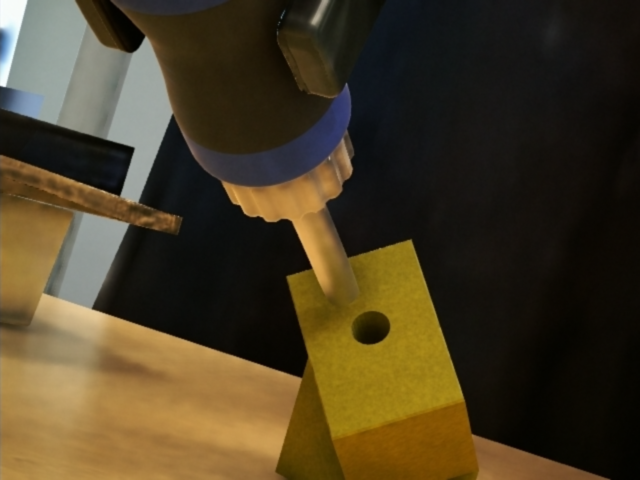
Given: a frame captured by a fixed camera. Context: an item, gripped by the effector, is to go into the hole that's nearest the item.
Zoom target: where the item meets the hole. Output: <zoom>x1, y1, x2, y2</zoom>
<zoom>260, 190, 430, 360</zoom>
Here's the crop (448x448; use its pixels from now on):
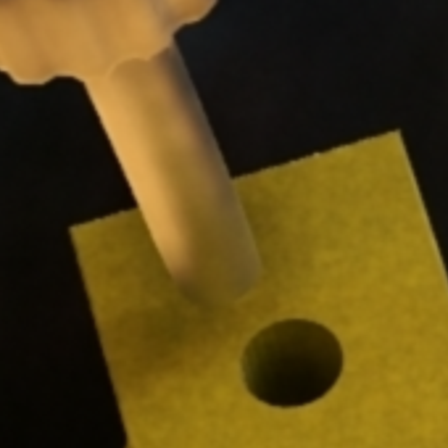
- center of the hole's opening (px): (291, 362)
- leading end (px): (217, 270)
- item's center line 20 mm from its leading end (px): (168, 153)
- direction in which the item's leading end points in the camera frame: [0.22, 0.52, 0.83]
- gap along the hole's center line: 6.8 mm
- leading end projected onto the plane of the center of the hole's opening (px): (228, 309)
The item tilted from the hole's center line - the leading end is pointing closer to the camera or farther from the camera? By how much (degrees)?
0°
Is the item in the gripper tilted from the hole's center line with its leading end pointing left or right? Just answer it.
right
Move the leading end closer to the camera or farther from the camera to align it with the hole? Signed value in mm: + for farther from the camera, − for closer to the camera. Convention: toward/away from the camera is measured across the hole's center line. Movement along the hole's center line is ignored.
-7.1
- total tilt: 3°
